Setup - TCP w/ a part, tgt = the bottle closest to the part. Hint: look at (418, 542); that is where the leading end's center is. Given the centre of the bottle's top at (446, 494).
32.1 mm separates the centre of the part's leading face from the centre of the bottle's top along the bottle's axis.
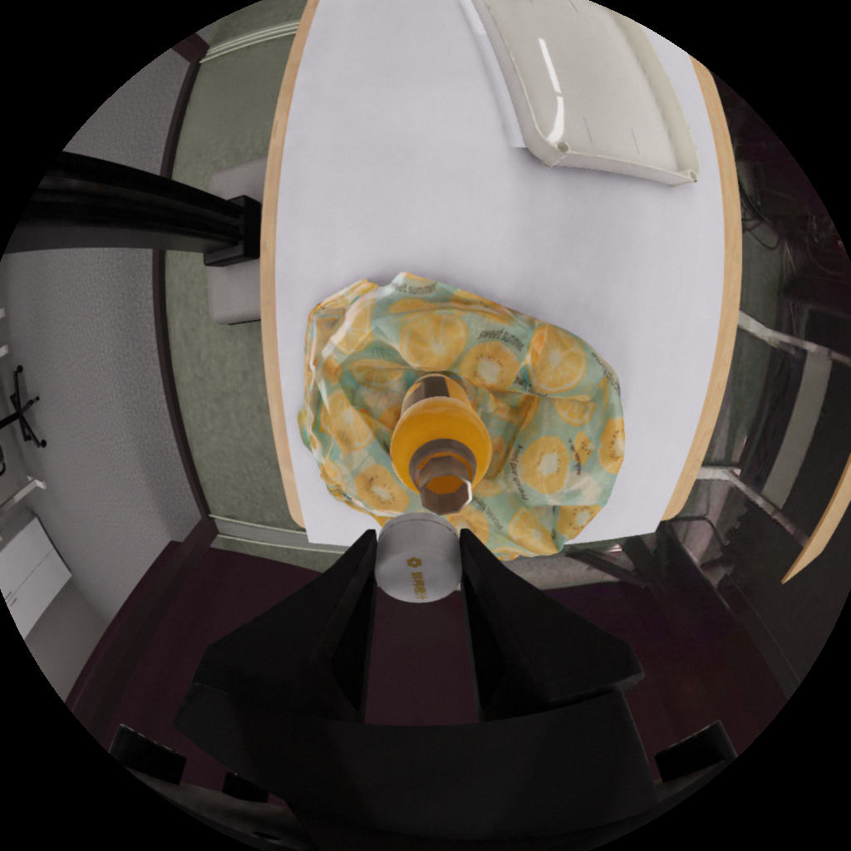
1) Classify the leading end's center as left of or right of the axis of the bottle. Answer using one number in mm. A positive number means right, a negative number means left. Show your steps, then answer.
Leading end at (418, 542), bottle at (446, 494)
Gap along the axis ≈ 32.1 mm
Pushed straight on, it lands at (419, 494)
Its miss has a component of 26.8 px left
Scale that way ≈ 2.13 px/mm
Offset = 26.8 / 2.13 = 12.6 mm
Final answer: -12.6

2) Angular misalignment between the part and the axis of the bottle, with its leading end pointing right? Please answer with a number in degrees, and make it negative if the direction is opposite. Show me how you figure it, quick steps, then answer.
Leading end at (418, 542)
10 mm back along its center line: (418, 561)
If it were straight, that would be at (418, 560)
The difference has a component of 0.1 px left
At about 2.77 px/mm, that's 0.1 / 2.77 = 0.0 mm
Its back end leans asin(0.0 / 10) = 0° that way
Final answer: 0

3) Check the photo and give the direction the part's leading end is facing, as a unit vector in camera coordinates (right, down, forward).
[-0.01, -0.40, 0.92]

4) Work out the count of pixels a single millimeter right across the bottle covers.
2.1
